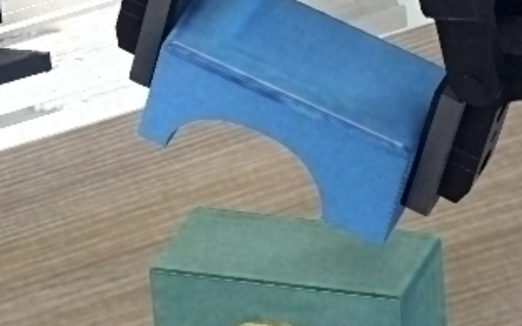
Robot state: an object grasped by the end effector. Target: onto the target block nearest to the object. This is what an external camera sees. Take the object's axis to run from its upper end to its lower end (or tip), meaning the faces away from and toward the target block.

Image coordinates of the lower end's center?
(285, 149)

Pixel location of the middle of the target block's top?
(295, 250)

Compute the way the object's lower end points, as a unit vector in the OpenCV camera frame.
[-0.17, 0.67, 0.72]

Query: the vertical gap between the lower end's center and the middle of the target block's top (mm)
27 mm

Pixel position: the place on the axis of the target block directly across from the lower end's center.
(287, 148)

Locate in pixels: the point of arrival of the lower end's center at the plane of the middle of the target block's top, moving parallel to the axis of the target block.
(293, 251)

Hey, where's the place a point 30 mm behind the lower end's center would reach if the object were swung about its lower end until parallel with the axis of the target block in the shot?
(276, 32)

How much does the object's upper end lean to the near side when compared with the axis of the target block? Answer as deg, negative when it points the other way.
18

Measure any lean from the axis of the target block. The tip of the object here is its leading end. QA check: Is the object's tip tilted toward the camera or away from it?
The tip is tilted 18° away from the camera.

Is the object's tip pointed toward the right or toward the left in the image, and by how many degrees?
Toward the left, 14°

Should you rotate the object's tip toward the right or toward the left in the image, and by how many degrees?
Toward the right, 14°

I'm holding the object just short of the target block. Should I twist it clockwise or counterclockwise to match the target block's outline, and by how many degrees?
Counterclockwise, 4 degrees.

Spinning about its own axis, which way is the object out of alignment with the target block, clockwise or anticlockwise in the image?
It's out clockwise.

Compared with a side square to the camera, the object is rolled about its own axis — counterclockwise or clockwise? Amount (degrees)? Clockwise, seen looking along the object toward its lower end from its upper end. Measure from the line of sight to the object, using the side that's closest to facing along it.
clockwise, 13 degrees
